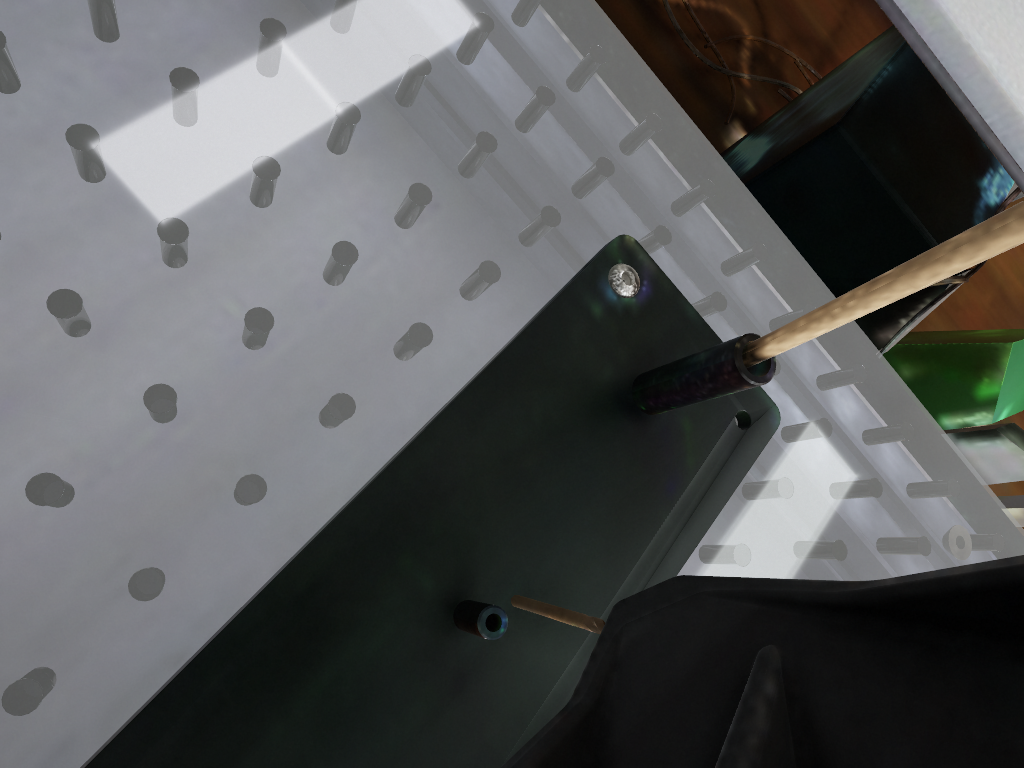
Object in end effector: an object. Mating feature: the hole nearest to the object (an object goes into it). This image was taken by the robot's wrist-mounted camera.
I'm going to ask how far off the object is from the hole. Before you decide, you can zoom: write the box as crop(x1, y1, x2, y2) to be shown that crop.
crop(430, 520, 580, 670)
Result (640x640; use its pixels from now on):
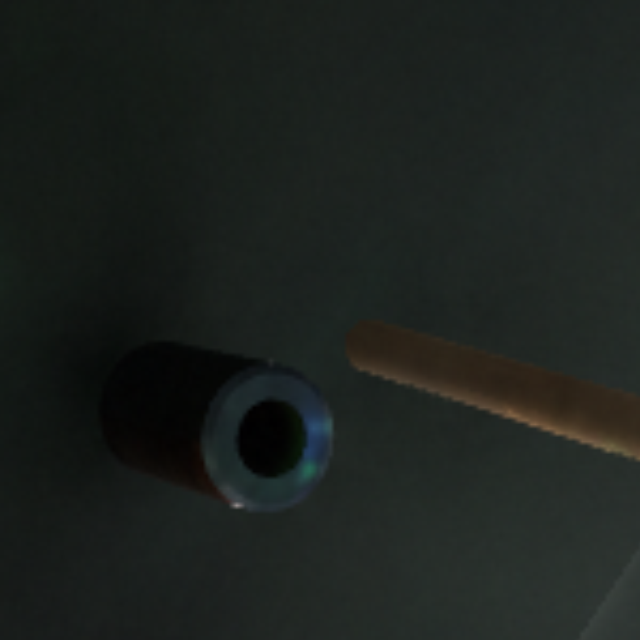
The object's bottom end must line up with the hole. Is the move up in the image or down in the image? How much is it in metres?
Down, 0.0049 m
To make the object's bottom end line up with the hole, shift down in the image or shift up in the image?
Down
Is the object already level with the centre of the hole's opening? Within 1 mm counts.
Yes
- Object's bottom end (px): (365,343)
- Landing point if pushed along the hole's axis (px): (362,343)
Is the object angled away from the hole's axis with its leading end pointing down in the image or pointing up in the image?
Up
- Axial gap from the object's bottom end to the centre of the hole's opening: 0.0003 m
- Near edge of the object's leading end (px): (343,338)
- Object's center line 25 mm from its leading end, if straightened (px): (627,391)
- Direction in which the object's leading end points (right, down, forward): [-0.40, 0.15, 0.90]
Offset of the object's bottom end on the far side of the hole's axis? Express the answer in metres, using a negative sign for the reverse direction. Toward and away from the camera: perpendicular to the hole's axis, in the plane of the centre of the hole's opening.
+0.0035
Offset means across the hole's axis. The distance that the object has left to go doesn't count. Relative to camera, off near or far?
Far
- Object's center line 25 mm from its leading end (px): (629,425)
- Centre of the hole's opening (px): (271,438)
